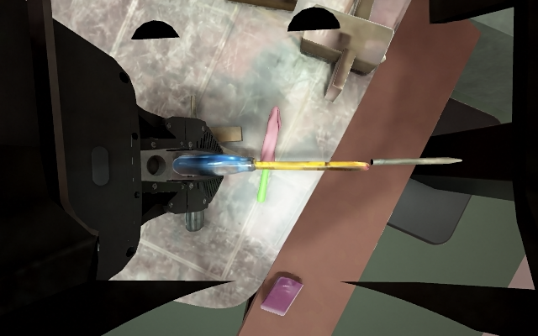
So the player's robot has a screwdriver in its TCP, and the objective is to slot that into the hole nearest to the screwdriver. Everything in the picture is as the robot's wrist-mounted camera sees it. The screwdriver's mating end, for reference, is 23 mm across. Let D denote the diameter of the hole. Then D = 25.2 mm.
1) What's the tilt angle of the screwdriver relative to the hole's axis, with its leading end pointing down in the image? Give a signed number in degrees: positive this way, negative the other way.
1

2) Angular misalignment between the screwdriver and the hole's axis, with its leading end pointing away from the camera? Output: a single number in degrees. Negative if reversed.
-9

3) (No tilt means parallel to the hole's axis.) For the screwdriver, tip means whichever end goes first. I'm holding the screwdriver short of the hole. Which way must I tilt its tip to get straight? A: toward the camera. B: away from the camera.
B

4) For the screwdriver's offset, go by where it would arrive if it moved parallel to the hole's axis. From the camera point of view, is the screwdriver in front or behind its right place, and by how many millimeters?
Behind, 3 mm

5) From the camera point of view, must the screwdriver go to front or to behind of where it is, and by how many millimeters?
To front, 3 mm

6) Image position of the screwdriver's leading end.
(175, 165)

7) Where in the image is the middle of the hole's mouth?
(156, 165)

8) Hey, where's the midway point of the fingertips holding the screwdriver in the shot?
(212, 165)

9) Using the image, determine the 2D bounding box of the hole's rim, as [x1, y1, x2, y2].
[146, 155, 165, 176]

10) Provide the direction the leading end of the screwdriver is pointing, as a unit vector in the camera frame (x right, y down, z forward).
[-0.99, 0.01, 0.13]

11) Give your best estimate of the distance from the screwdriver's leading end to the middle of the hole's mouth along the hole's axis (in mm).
26 mm

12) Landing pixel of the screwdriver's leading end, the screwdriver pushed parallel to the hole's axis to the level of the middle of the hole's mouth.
(159, 165)
